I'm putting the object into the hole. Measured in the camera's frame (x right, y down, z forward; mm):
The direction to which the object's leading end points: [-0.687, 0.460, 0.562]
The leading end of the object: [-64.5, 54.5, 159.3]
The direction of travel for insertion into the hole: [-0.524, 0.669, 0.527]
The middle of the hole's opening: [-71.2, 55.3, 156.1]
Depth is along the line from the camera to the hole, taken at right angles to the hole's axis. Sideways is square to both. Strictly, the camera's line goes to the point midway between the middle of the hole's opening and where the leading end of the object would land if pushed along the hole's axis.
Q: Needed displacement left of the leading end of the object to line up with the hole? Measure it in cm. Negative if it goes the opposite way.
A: 0.57
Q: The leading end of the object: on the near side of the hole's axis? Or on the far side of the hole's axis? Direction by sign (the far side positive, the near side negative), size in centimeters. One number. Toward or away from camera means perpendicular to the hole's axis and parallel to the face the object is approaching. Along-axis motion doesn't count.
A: 0.40
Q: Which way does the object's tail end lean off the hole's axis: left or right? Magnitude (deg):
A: 13.8° right
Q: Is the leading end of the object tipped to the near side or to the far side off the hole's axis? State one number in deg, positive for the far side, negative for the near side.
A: 6.9
